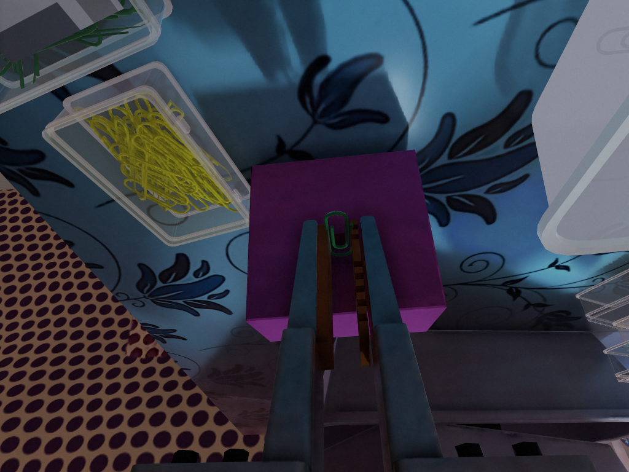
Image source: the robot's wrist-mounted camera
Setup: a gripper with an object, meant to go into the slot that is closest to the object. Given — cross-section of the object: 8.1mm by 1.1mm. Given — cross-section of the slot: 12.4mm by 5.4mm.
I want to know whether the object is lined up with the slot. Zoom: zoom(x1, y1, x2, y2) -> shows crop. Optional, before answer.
zoom(300, 190, 400, 290)
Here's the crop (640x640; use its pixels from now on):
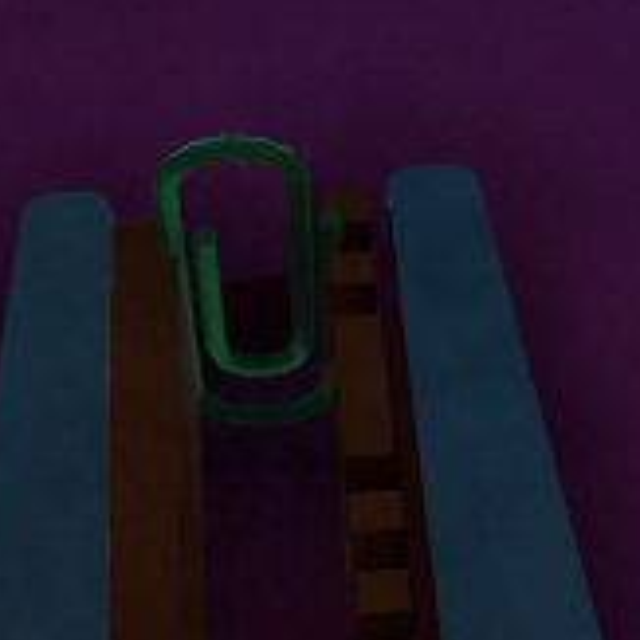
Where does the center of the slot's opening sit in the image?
(211, 326)
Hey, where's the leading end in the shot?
(265, 419)
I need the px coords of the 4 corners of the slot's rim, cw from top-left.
(95, 292), (322, 272), (331, 363), (99, 382)
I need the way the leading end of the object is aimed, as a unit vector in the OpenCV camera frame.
[0.09, 0.44, 0.89]
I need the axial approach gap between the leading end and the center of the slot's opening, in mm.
1 mm
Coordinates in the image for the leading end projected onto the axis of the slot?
(210, 316)
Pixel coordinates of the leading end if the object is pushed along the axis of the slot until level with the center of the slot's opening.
(266, 429)
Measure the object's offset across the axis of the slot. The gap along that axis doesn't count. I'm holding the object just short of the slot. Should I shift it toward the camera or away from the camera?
I should shift it away from the camera.
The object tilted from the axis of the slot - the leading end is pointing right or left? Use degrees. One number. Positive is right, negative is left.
-0.6
